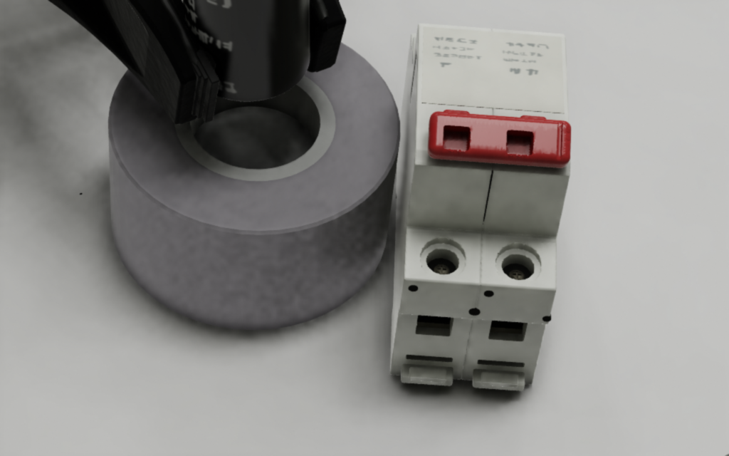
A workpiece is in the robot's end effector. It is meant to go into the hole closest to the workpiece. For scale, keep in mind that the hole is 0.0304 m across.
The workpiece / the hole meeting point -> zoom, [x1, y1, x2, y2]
[130, 0, 400, 270]
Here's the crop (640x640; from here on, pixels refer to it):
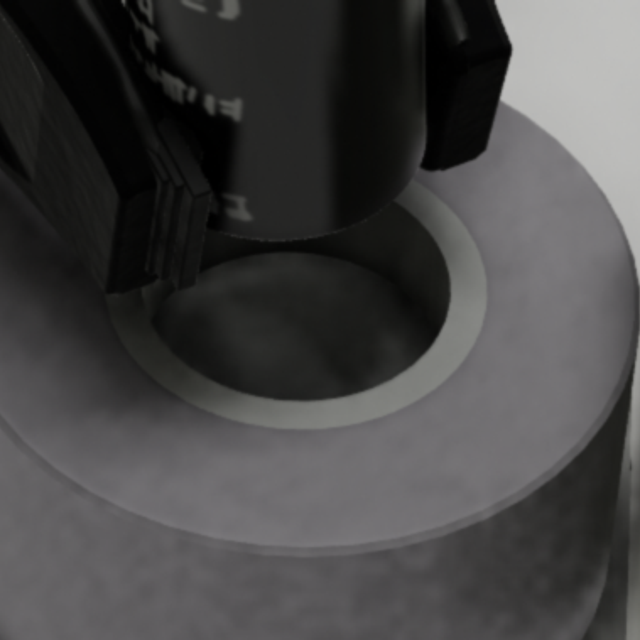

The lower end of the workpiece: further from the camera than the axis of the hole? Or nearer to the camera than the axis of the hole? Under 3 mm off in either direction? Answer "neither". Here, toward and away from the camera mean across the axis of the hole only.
neither

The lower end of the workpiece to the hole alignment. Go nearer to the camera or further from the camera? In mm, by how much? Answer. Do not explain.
1.1 mm nearer

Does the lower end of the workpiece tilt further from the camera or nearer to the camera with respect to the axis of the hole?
Nearer

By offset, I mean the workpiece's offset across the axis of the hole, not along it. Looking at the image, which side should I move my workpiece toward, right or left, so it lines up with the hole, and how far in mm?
Right, 2.1 mm

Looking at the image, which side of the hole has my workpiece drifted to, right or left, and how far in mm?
Left, 2.1 mm

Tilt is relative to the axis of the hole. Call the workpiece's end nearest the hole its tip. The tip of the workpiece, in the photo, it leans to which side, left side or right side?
right

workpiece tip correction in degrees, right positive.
-4

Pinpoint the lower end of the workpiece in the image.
(281, 146)

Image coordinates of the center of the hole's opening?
(296, 284)

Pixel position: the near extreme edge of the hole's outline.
(291, 401)

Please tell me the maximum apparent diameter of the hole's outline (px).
309

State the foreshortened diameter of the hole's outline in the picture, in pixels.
227

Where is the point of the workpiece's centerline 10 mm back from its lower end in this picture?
(277, 69)

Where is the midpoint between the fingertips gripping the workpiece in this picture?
(308, 162)

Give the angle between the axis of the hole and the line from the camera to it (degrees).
43

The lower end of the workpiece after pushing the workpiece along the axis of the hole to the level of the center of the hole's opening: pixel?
(275, 275)
